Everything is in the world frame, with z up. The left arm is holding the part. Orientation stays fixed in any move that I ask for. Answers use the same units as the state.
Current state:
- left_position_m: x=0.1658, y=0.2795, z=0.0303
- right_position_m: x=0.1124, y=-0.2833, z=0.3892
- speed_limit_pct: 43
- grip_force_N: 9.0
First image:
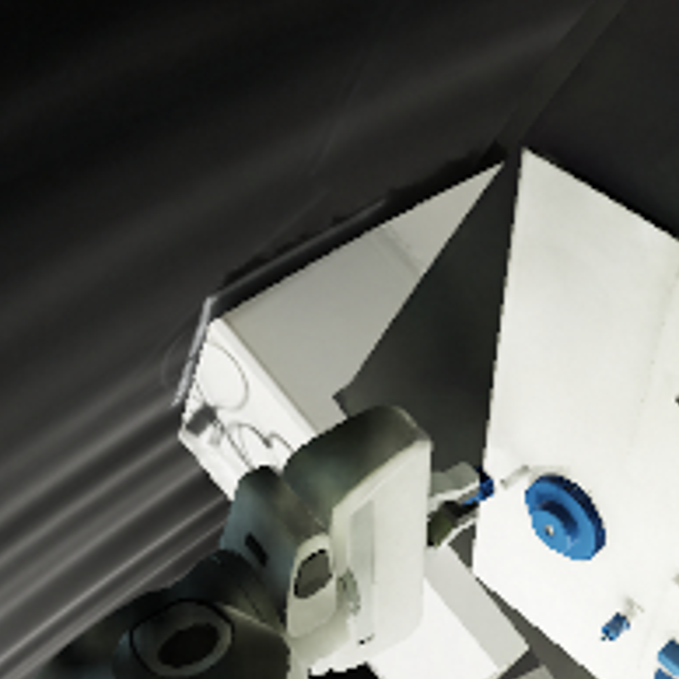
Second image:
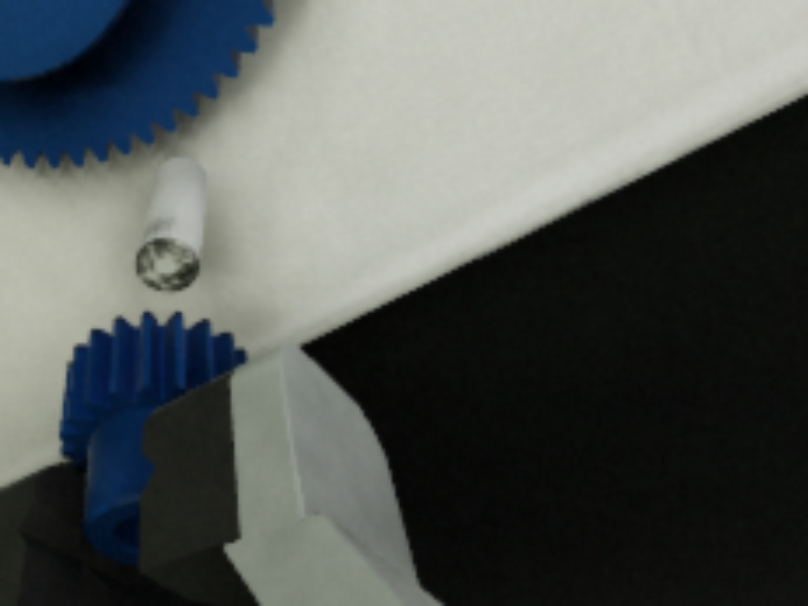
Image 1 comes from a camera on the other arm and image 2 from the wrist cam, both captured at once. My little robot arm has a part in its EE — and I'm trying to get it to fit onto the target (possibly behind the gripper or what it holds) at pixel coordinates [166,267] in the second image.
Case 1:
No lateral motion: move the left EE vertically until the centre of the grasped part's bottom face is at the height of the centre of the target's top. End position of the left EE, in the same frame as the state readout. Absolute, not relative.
x=0.1658, y=0.2795, z=0.0214

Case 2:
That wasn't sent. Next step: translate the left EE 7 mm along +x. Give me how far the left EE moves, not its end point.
x=0.0070, y=0.0000, z=0.0000
